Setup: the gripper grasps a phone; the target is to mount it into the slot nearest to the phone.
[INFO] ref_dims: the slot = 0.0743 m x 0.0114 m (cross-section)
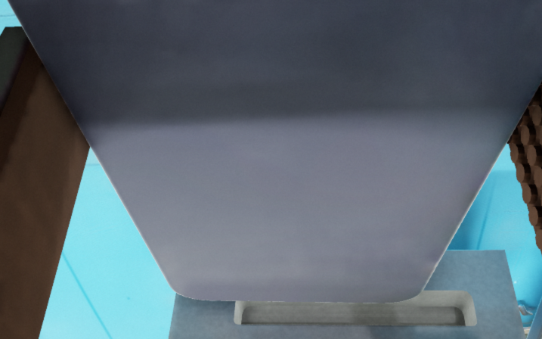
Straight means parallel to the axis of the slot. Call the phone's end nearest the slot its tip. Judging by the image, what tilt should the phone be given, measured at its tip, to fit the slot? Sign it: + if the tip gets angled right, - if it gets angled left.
3°

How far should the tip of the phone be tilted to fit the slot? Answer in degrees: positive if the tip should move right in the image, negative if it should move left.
+3°

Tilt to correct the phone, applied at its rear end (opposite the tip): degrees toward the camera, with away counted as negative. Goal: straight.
-2°

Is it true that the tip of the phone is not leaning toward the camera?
Yes

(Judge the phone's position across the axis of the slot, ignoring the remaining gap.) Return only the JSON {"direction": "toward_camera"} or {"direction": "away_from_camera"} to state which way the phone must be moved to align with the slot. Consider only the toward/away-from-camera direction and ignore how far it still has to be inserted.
{"direction": "toward_camera"}

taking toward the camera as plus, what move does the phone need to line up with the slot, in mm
+3.9 mm

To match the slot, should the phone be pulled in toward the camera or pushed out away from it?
Pulled in

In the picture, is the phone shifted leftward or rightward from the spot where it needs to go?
It's shifted leftward.

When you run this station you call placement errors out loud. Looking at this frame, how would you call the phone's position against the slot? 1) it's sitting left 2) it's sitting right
1

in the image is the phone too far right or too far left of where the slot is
too far left
